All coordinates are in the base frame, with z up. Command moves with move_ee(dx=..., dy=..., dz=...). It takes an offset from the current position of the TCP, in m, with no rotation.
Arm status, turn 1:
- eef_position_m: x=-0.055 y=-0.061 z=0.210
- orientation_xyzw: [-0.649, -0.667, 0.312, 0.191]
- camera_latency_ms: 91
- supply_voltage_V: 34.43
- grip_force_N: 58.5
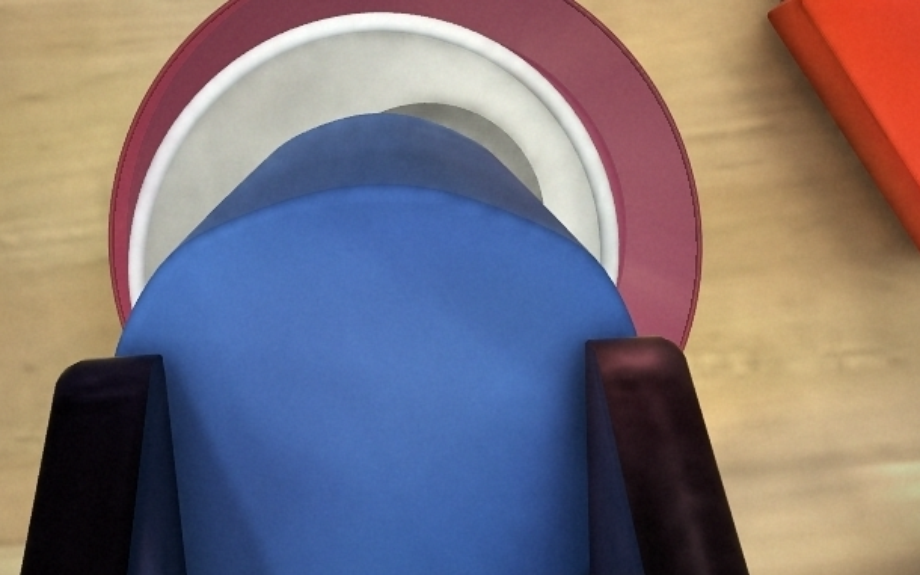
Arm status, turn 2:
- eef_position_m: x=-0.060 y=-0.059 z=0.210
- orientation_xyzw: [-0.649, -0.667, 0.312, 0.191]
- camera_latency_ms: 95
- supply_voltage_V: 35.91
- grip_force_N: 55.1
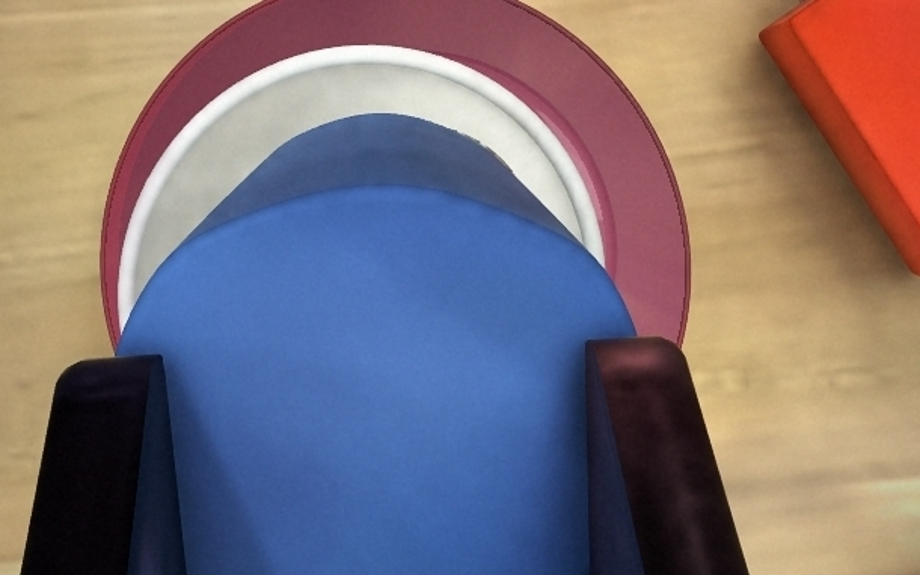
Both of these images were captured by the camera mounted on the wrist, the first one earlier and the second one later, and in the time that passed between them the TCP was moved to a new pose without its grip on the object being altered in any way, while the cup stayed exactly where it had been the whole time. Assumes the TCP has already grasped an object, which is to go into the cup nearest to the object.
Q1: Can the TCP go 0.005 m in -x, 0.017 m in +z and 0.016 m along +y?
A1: move_ee(dx=-0.005, dy=0.016, dz=0.017)

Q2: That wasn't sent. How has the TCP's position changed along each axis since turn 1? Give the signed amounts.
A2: x=-0.005 y=0.002 z=0.000

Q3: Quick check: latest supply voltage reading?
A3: 35.91 V
